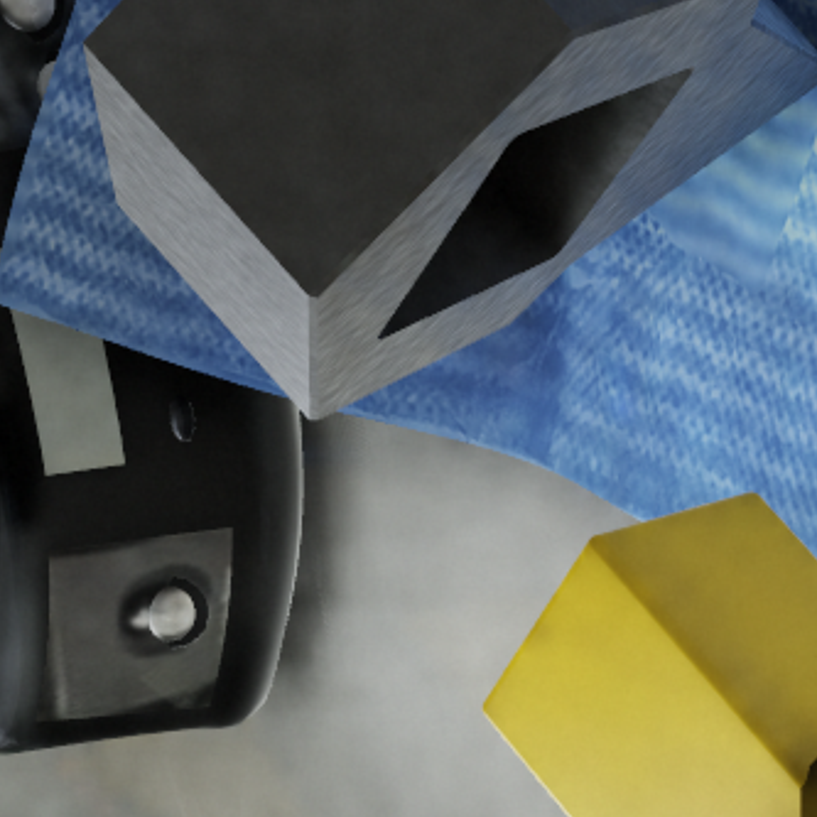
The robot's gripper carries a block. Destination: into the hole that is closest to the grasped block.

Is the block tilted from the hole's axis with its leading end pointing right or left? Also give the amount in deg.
Right, 0.1°
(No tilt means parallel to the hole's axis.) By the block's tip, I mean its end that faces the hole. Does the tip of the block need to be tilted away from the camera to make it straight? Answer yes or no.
no
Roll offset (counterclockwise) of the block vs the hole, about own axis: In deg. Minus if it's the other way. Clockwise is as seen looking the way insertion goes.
-5.5
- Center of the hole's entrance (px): (537, 202)
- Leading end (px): (617, 595)
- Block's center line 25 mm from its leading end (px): (768, 771)
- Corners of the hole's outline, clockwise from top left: (513, 136), (698, 64), (556, 256), (373, 342)
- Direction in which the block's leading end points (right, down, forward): [-0.64, -0.72, 0.26]
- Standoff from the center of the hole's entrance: 37 mm
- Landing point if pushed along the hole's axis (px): (384, 334)
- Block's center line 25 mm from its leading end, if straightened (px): (775, 773)
